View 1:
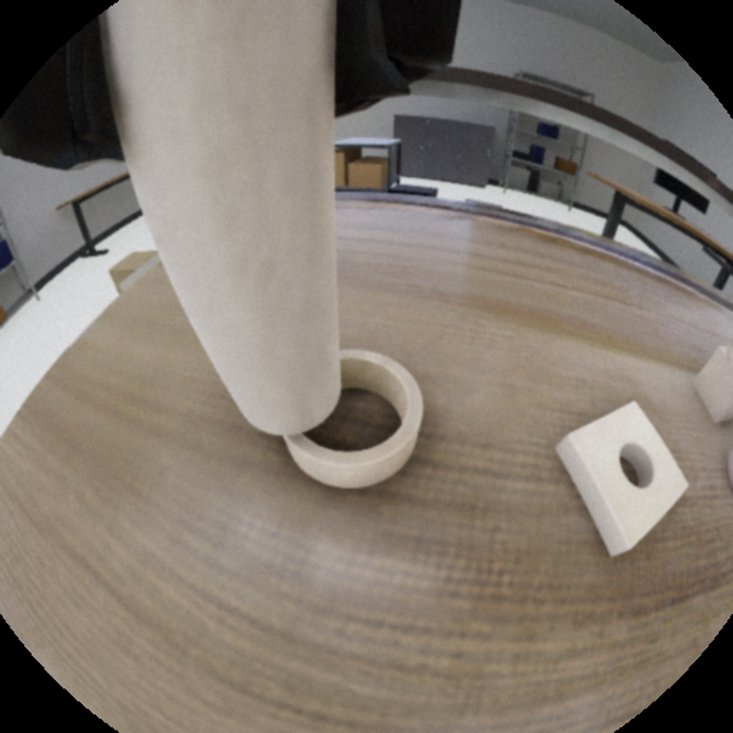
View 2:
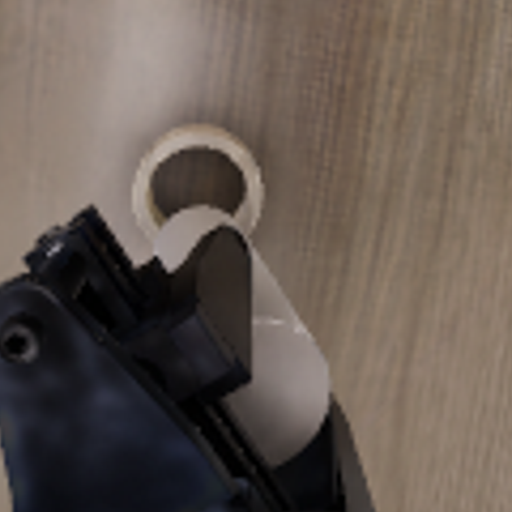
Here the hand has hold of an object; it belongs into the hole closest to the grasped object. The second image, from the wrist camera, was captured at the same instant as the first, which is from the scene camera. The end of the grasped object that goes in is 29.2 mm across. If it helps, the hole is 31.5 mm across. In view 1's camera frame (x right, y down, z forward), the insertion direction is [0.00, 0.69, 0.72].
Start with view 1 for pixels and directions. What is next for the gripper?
Swing the object's back end 8 degrees away from the viewer, pivoting on its leading end. Shift the object 16.0 mm to the right and 5.2 mm toward the viewer. Then guide it straight in.
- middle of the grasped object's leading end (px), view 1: (288, 387)
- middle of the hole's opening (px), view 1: (349, 398)
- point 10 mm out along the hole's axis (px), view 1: (347, 373)
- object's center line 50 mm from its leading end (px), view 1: (244, 215)
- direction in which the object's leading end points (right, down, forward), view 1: [-0.04, 0.59, 0.80]
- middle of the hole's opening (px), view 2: (197, 197)
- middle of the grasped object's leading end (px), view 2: (200, 252)
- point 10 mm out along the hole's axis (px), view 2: (197, 206)
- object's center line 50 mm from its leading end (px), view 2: (223, 313)
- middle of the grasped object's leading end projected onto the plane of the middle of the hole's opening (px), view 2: (200, 248)
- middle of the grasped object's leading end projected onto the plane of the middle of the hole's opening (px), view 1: (290, 394)

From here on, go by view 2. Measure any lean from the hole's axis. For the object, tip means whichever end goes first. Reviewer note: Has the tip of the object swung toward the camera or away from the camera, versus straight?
The tip has swung 3° away from the camera.

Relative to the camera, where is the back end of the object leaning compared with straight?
Toward the camera
